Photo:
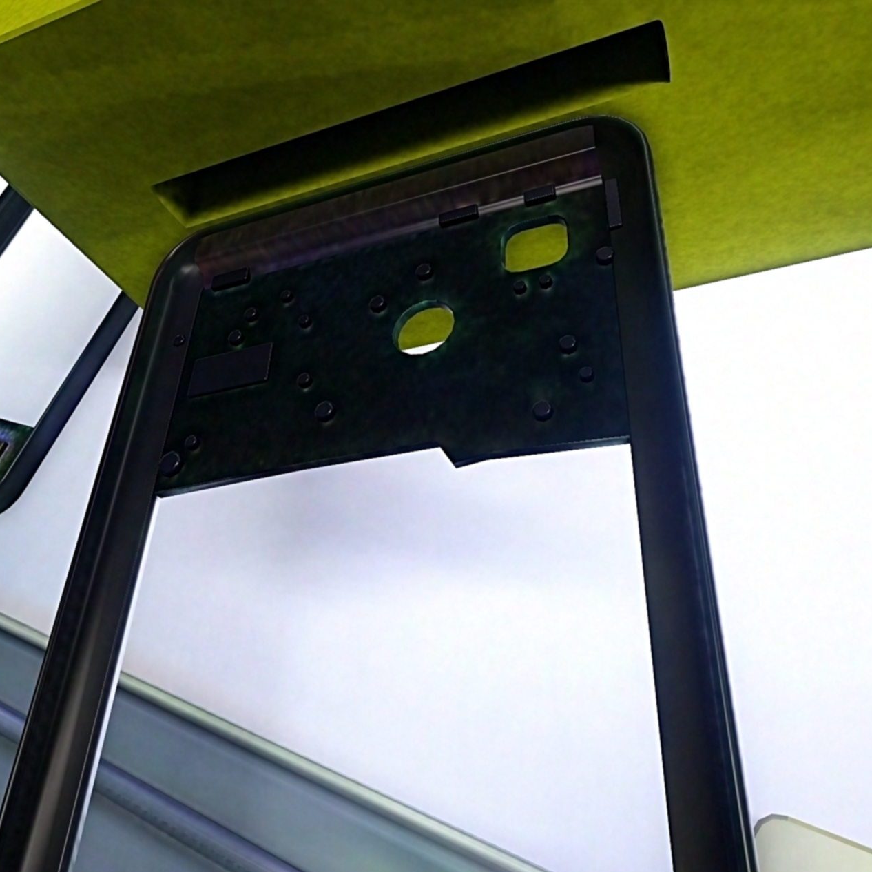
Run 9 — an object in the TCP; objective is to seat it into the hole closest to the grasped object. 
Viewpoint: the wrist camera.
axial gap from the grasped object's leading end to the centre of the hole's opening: 5.9 mm
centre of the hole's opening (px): [389, 138]
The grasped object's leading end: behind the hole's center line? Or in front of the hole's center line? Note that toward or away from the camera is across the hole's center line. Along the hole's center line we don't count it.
behind
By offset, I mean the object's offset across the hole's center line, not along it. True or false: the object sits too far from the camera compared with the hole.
True
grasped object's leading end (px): [384, 189]
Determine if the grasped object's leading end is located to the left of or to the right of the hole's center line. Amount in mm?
left, 0.1 mm
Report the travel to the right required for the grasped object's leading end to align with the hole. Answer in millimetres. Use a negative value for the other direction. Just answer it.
0.1
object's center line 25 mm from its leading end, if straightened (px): [374, 314]
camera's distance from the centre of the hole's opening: 13.3 cm
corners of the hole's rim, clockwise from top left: [147, 186], [662, 18], [672, 81], [184, 228]
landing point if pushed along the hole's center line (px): [386, 163]
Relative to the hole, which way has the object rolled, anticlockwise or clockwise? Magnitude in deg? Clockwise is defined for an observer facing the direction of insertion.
anticlockwise, 0.3 deg
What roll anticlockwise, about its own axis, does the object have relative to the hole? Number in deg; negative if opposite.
0.3
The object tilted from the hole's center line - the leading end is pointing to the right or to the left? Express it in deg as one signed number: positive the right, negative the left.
0.6
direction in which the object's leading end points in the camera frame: [0.04, -0.86, 0.51]
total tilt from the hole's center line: 0.7 deg
